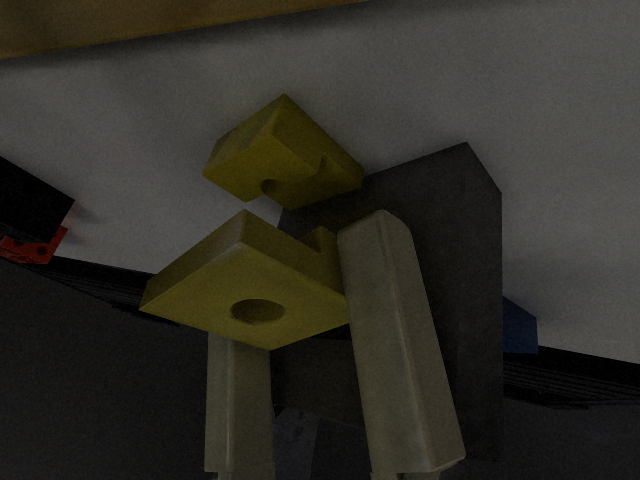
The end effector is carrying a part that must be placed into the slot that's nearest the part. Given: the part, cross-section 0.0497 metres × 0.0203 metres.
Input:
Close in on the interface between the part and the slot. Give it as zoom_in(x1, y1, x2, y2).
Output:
zoom_in(150, 90, 540, 480)
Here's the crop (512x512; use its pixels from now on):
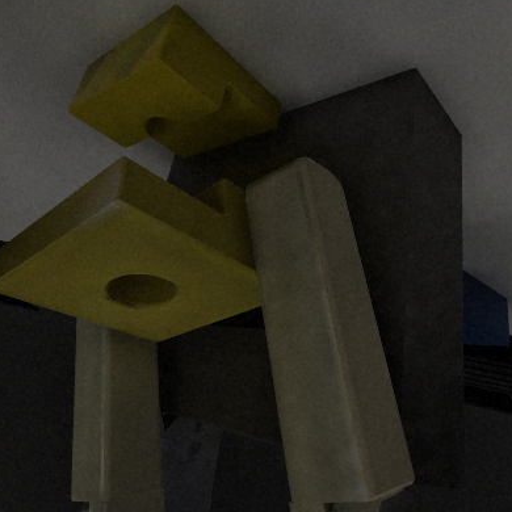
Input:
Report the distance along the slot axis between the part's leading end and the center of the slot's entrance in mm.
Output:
13 mm
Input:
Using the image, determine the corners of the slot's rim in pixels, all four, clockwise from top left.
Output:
[201, 261], [331, 251], [321, 333], [186, 323]
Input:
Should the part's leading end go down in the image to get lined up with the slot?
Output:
no
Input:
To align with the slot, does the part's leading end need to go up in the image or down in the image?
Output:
up
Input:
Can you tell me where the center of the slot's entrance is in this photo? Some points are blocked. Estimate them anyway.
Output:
[251, 291]
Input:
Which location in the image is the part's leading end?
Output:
[219, 285]
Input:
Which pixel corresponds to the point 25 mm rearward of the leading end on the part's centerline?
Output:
[148, 253]
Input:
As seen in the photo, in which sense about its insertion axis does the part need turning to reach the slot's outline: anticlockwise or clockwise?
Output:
clockwise
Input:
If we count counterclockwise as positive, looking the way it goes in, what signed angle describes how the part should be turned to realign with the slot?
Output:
-17°
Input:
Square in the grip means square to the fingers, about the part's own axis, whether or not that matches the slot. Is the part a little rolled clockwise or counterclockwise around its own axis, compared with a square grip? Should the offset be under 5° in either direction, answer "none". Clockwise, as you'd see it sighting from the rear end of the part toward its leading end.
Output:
none
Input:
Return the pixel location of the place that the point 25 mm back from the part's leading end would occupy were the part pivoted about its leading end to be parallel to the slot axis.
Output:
[149, 252]
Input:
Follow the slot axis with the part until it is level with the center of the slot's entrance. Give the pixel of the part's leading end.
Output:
[248, 299]
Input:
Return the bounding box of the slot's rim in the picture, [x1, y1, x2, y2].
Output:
[186, 251, 331, 333]
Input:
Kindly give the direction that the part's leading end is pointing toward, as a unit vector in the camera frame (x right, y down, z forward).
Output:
[0.68, 0.43, 0.59]
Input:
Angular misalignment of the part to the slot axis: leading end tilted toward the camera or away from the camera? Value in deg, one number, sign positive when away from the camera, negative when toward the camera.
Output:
0
